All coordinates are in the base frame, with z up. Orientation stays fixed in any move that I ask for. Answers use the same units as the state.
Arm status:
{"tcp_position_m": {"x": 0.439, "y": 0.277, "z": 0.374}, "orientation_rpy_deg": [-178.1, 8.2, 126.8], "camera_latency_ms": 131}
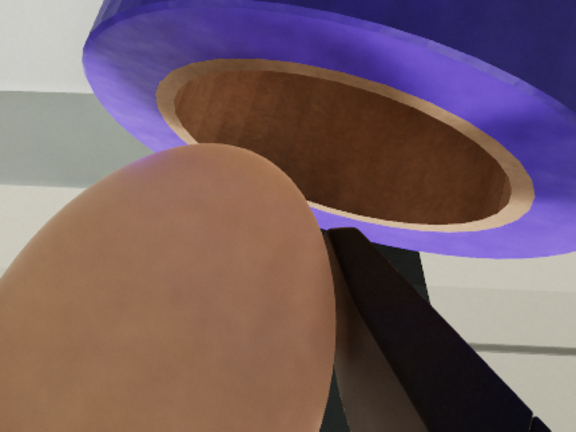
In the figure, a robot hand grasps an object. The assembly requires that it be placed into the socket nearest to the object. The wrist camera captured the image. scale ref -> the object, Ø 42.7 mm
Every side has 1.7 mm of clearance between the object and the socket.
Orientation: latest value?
[-178.1, 8.2, 126.8]
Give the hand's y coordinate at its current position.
0.277
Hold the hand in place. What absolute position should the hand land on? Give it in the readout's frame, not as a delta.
{"x": 0.439, "y": 0.277, "z": 0.374}
